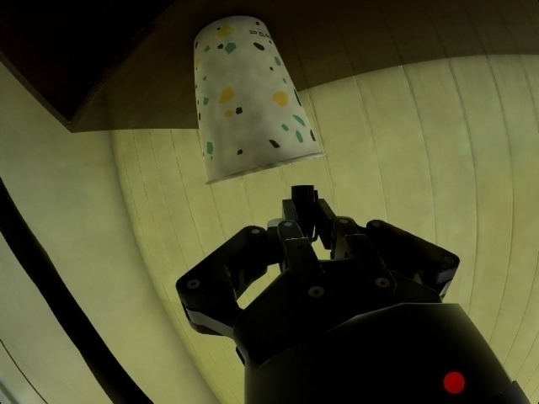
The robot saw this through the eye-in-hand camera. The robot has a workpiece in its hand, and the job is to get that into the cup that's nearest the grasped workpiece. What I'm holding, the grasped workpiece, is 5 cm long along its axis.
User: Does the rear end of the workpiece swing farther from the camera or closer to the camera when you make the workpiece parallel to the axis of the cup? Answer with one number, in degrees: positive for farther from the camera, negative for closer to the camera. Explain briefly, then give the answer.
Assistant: If it were straight, the workpiece would be seen about 96° from end-on
It's seen about 92° from end-on
Its rear end leans 96 - 92 = 4° closer to the camera, so its leading end points farther from the camera
=> 4
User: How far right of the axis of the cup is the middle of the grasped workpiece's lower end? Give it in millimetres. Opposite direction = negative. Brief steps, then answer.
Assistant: Leading end at (302, 185), cup at (264, 169)
Gap along the axis ≈ 18.0 mm
Pushed straight in, it lands at (296, 161)
Its miss has a component of 33.6 px right
Scale that way ≈ 1.38 px/mm
Offset = 33.6 / 1.38 = 24.3 mm
=> 24.3
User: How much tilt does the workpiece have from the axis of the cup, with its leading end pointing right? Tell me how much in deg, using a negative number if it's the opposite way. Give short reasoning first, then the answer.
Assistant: Leading end at (302, 185)
30 mm back along its center line: (303, 225)
If it were straight, that would be at (310, 223)
The difference has a component of 7.6 px left
At about 1.31 px/mm, that's 7.6 / 1.31 = 5.8 mm
Its rear end leans asin(5.8 / 30) = 11° that way, so its leading end points right
=> 11
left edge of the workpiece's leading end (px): (291, 186)
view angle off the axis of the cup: 90°
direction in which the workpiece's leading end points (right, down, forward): [-0.04, -0.99, -0.10]
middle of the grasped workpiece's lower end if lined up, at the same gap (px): (270, 193)
